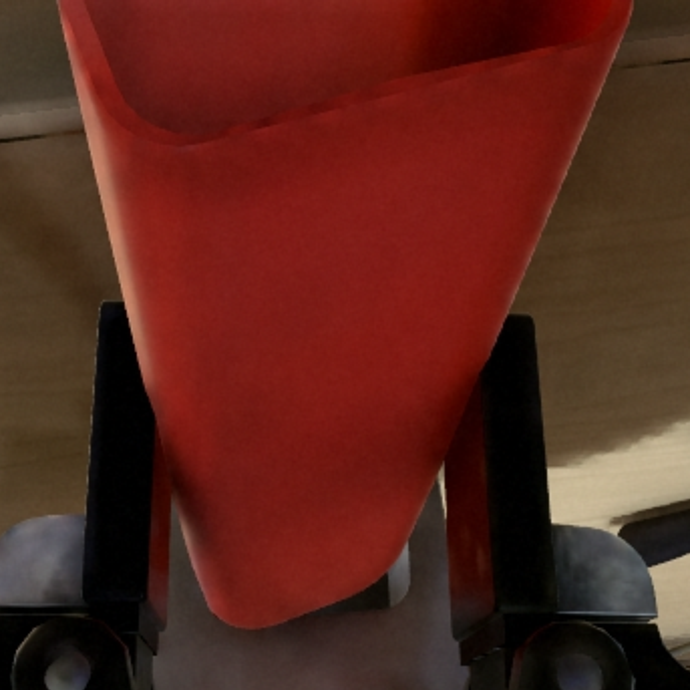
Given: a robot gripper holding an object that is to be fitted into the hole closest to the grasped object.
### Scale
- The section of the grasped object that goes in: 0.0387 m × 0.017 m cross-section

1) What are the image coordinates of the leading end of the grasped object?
(296, 580)
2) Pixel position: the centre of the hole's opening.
(307, 569)
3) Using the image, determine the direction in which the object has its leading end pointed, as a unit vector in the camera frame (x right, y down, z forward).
[-0.01, 0.47, 0.88]
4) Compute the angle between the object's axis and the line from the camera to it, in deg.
24
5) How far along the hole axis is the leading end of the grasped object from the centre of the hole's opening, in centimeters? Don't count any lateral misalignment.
Can't tell exactly when looking along the axis: probably 0.00 to 0.70 cm. A look from the side would settle it.
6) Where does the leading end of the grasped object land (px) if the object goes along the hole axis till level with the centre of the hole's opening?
(296, 585)
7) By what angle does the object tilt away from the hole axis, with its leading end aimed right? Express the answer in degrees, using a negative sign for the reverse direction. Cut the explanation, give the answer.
-1
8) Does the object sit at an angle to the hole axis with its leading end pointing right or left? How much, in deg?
1° left
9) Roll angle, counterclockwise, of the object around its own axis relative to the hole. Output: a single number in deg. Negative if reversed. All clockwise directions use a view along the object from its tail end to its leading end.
17
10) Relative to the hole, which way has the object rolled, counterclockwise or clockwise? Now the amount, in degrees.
17° counterclockwise
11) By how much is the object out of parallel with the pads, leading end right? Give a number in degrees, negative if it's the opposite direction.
1
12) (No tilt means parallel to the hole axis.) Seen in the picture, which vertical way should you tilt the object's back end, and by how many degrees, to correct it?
Down, 9°
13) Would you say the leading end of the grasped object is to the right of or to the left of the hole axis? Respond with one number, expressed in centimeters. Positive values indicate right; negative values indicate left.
-0.22
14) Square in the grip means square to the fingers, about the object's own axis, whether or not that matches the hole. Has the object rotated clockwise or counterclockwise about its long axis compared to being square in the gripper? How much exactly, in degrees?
22° counterclockwise
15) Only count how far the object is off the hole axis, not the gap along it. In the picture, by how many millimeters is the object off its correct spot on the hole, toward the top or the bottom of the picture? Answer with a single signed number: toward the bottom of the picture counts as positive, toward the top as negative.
+3.2 mm
